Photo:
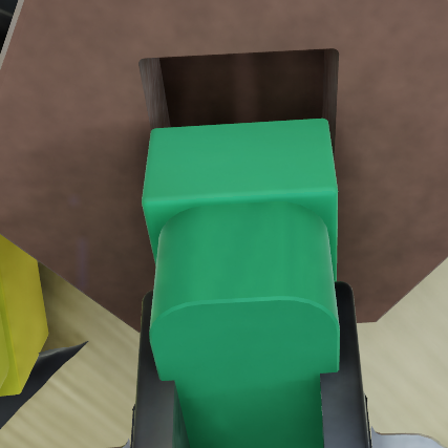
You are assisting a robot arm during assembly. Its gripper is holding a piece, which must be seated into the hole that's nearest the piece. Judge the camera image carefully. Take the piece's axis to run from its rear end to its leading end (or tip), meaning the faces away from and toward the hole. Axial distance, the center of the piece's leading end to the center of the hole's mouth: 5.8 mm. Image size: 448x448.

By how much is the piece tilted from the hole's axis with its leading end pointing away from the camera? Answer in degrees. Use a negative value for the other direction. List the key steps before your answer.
Leading end at [250, 249]
30 mm back along its center line: [253, 372]
If it were straight, that would be at [255, 381]
The difference has a component of 7.6 px nearer to the camera
At about 2.9 px/mm, that's 7.6 / 2.9 = 2.6 mm
Its rear end leans asin(2.6 / 30) = 5° that way, so its leading end points further from the camera
=> 5
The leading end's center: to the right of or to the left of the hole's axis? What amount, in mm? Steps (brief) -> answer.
Leading end at [250, 249], hole at [248, 189]
Gap along the axis ≈ 5.8 mm
Pushed straight in, it lands at [250, 227]
Its miss has a component of 0.7 px to the right
Scale that way ≈ 4.98 px/mm
Offset = 0.7 / 4.98 = 0.1 mm
=> Right, 0.1 mm
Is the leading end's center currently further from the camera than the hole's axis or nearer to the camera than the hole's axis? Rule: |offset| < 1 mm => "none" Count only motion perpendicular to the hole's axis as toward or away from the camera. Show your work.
Leading end at [250, 249], hole at [248, 189]
Gap along the axis ≈ 5.8 mm
Pushed straight in, it lands at [250, 227]
Its miss has a component of 37.9 px further from the camera
Scale that way ≈ 3.34 px/mm
Offset = 37.9 / 3.34 = 11.3 mm
=> Further
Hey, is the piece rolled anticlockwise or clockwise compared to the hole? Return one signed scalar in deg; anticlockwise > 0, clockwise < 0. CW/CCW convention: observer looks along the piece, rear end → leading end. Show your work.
Across its leading end, its midline runs from [174, 253] to [328, 244]
Matched to the hole, that would run from [173, 252] to [328, 245]
So it's rolled about 1° anticlockwise
=> 1
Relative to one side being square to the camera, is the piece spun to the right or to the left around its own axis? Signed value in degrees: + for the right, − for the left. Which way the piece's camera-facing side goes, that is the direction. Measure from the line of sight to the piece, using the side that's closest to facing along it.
-3
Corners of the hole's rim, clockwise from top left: [137, 58], [339, 48], [328, 284], [182, 291]
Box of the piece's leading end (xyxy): [149, 117, 328, 347]
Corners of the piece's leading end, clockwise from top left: [149, 128], [328, 117], [327, 340], [192, 347]
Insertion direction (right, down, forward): [-0.04, -0.76, 0.65]
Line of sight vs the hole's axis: 46 degrees
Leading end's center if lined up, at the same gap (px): [248, 211]
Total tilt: 5 degrees
